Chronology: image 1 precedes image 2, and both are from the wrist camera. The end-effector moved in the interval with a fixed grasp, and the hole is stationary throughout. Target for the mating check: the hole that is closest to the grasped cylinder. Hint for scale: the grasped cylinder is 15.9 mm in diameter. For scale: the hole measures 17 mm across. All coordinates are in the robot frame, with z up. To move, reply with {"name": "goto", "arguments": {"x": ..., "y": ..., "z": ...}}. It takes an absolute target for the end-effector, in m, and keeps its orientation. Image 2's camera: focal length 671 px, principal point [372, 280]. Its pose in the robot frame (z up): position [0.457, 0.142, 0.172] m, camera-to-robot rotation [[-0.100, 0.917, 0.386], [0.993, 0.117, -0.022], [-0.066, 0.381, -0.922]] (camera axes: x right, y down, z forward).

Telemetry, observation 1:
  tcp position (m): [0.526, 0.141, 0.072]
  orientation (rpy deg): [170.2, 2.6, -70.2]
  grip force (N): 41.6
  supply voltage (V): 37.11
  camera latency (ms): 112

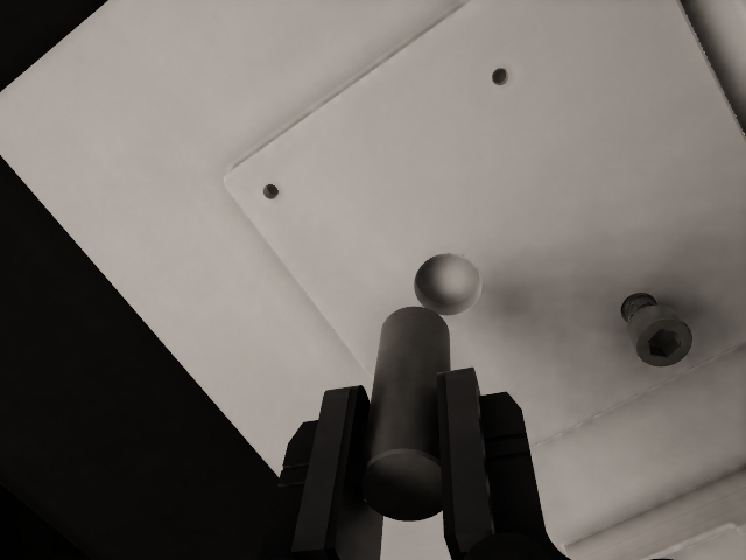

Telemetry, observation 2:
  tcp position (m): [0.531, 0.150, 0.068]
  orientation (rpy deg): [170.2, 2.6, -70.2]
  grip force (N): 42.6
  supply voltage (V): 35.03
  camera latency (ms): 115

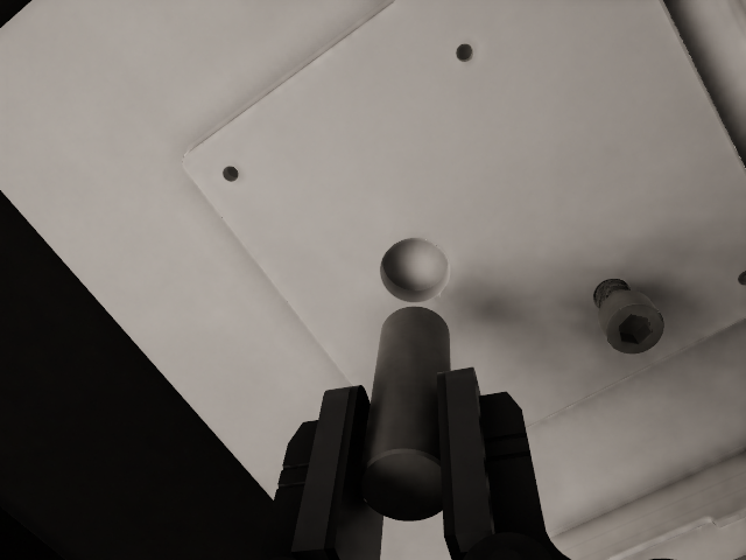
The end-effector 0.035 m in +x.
{"name": "goto", "arguments": {"x": 0.566, "y": 0.150, "z": 0.068}}
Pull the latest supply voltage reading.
35.03 V
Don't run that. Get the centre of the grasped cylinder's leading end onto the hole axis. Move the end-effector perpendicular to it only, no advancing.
{"name": "goto", "arguments": {"x": 0.522, "y": 0.149, "z": 0.068}}
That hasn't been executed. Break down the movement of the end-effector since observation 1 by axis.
[0.005, 0.009, -0.004]
